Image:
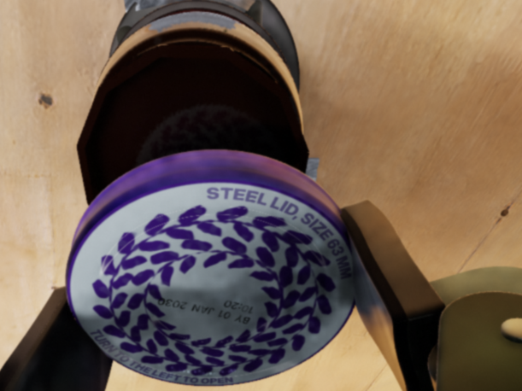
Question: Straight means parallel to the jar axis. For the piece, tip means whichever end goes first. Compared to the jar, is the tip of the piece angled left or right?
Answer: Left.
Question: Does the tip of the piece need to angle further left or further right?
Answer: Further right
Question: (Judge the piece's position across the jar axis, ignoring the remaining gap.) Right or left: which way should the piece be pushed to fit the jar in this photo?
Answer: It should be pushed to the left.
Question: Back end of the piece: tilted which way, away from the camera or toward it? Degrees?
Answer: Away from the camera, 6°
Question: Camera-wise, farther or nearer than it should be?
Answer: Farther
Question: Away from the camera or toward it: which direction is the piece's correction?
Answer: Toward the camera.
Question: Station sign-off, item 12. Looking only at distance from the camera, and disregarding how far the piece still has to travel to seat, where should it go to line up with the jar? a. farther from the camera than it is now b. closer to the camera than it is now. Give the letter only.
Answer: b
